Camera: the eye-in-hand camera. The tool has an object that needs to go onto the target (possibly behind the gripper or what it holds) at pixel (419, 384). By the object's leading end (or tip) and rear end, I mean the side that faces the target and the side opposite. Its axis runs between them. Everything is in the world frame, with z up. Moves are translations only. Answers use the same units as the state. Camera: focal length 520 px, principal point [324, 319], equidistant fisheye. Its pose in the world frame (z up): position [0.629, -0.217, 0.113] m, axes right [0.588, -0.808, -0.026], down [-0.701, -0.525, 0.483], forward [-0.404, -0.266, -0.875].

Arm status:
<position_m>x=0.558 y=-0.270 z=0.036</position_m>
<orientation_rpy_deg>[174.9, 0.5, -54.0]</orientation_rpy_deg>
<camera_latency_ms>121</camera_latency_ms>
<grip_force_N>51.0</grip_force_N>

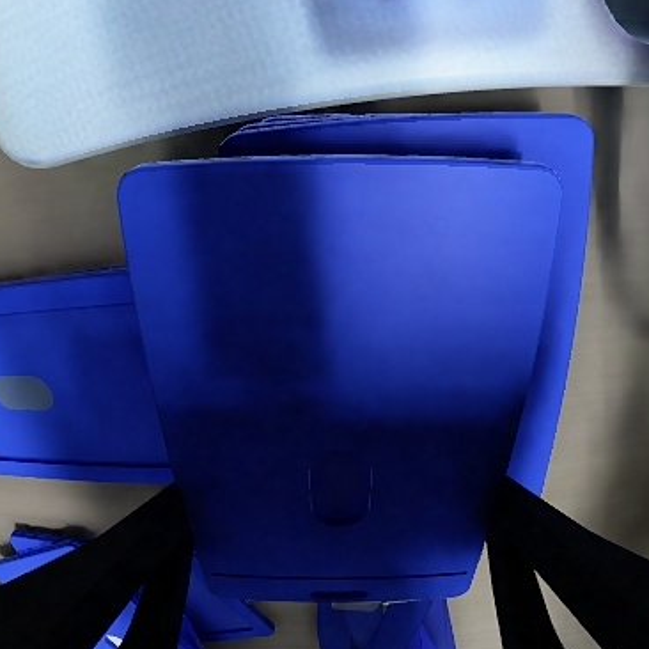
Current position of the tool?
x=0.558 y=-0.270 z=0.036

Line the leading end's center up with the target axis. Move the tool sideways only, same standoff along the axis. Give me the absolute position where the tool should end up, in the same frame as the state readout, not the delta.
x=0.572 y=-0.281 z=0.036
